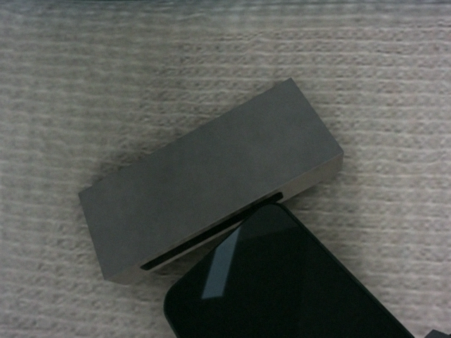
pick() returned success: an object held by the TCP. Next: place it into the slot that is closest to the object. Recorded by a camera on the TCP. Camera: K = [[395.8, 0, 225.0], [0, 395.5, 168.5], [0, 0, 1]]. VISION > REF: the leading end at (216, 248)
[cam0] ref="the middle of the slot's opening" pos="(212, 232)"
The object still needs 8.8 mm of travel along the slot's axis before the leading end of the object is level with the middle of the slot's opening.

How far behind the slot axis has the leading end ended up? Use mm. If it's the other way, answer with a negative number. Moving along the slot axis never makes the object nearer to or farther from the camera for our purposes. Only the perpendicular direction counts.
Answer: -2

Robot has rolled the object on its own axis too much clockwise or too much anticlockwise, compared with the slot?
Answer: anticlockwise

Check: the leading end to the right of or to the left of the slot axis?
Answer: Left

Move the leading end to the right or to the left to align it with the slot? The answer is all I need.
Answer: Right

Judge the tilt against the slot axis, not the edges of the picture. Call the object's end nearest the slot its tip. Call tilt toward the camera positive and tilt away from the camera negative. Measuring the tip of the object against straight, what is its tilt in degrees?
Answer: -10.9°

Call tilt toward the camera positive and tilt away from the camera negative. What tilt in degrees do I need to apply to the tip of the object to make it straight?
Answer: +10.9°

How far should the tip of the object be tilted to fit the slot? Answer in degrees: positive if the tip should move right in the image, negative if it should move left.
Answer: +11.2°

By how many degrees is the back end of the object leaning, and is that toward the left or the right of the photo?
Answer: 11.2°, toward the right.
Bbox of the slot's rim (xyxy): [138, 190, 283, 271]
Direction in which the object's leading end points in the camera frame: [-0.56, -0.60, 0.57]
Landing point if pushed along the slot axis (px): (208, 232)
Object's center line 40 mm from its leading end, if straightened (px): (253, 329)
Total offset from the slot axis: 2 mm
